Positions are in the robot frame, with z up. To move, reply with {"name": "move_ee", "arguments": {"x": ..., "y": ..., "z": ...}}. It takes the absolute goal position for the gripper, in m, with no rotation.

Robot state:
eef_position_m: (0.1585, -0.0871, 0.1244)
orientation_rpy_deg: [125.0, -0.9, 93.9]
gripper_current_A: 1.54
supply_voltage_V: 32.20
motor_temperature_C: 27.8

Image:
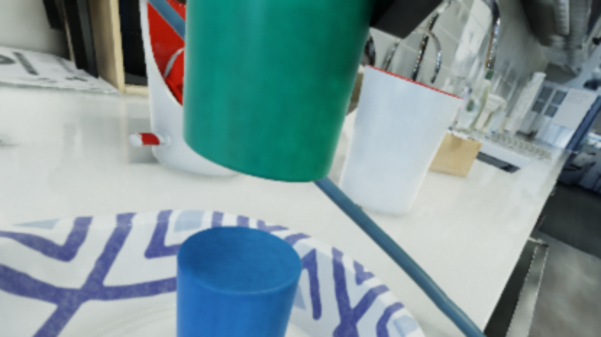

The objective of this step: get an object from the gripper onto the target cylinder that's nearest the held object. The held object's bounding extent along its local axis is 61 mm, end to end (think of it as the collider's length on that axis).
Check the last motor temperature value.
27.8 C

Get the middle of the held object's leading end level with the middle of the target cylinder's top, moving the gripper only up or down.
{"name": "move_ee", "arguments": {"x": 0.1585, "y": -0.0871, "z": 0.0984}}

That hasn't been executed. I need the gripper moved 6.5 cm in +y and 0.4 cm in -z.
{"name": "move_ee", "arguments": {"x": 0.1585, "y": -0.0221, "z": 0.1204}}
